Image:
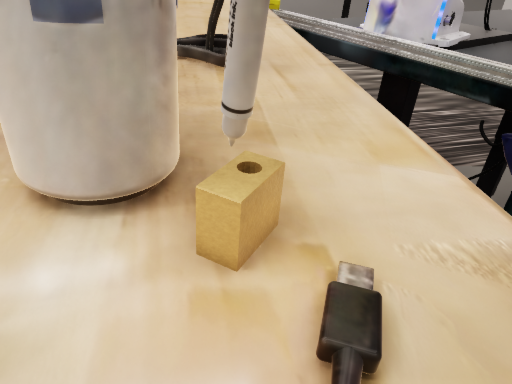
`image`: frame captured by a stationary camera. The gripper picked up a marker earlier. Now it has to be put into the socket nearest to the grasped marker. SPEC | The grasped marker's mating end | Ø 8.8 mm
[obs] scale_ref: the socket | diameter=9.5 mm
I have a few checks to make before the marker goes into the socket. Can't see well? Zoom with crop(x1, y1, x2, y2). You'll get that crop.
crop(140, 40, 300, 200)
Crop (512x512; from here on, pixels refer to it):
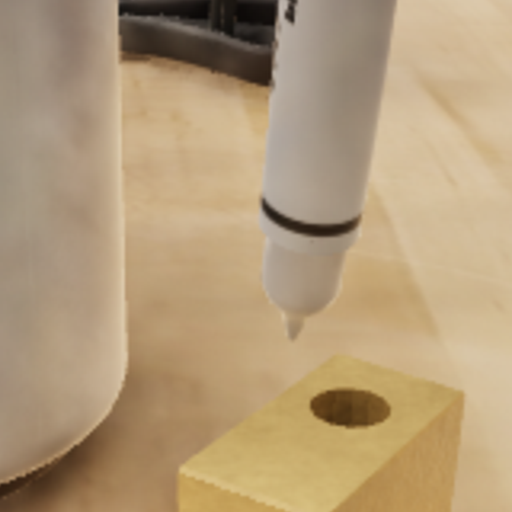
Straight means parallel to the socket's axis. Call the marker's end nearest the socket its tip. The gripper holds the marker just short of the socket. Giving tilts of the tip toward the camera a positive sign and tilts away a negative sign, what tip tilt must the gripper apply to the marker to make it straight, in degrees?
+13°
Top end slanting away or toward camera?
toward
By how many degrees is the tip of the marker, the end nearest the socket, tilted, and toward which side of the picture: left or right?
5° to the left
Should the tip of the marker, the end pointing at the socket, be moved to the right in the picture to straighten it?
Yes
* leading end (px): (292, 338)
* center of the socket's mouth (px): (350, 407)
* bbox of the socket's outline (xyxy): [309, 388, 390, 427]
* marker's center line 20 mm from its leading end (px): (314, 182)
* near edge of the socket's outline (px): (350, 427)
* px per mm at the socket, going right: 8.8
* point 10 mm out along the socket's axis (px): (356, 327)
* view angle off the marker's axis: 52 degrees
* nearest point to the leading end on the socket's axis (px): (354, 344)
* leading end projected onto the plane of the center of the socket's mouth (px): (289, 402)
